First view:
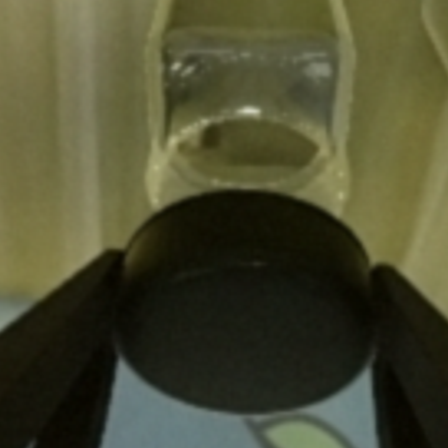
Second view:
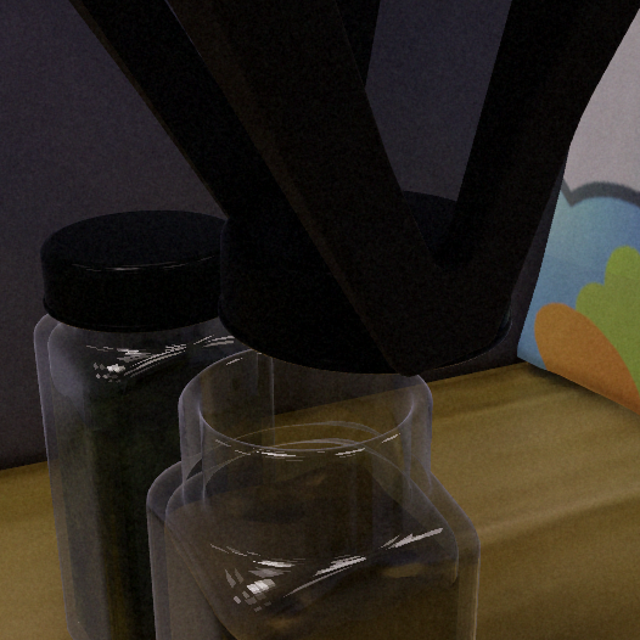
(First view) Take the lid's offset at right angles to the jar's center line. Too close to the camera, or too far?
Too far.
